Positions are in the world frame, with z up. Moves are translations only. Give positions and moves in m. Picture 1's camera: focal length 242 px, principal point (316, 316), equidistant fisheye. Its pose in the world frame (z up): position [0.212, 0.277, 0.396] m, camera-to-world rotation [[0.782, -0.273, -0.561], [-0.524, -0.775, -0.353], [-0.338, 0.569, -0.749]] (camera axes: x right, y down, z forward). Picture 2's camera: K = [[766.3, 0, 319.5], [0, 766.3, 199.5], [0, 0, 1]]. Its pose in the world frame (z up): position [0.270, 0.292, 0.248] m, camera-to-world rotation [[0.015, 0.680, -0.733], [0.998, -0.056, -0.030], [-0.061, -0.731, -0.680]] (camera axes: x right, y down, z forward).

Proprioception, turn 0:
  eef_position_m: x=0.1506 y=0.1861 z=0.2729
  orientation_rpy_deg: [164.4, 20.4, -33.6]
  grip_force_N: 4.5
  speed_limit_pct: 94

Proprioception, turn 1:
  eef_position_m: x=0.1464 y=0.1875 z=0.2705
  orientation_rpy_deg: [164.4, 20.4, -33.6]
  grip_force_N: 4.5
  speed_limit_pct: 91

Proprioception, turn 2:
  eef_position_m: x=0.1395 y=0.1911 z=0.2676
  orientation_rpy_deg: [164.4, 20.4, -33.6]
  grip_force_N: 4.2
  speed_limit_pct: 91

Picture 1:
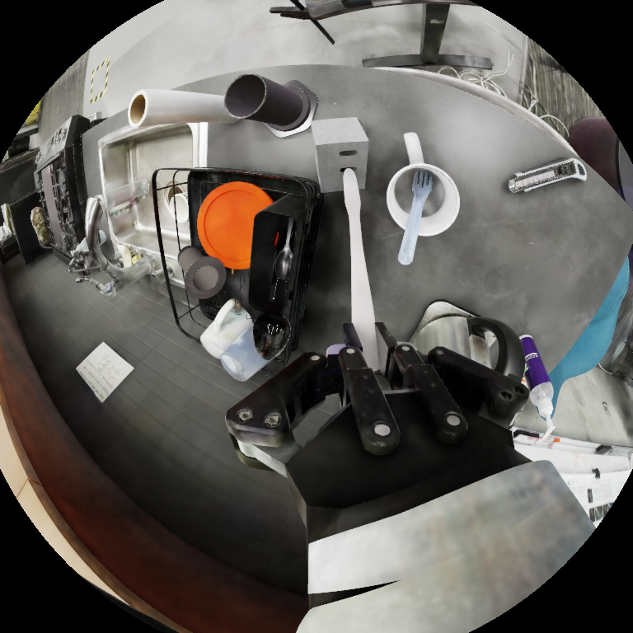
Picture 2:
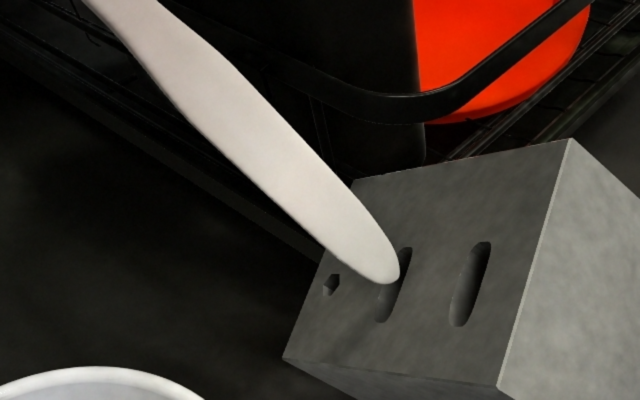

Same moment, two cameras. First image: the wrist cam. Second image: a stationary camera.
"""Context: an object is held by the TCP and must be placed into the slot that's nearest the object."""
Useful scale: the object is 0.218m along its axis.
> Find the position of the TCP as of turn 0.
x=0.1506 y=0.1861 z=0.2729

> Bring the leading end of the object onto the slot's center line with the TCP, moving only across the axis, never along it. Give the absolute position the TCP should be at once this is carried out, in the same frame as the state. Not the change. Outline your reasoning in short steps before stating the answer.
Now at x=0.1395 y=0.1911 z=0.2676
Move by x=-0.0018 y=-0.0025 z=-0.0025
x: 0.1395 - 0.0018 = 0.1377
y: 0.1911 - 0.0025 = 0.1886
z: 0.2676 - 0.0025 = 0.2651
Answer: x=0.1377 y=0.1886 z=0.2651

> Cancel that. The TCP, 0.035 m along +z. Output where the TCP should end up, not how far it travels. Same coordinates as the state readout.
x=0.1395 y=0.1911 z=0.3026
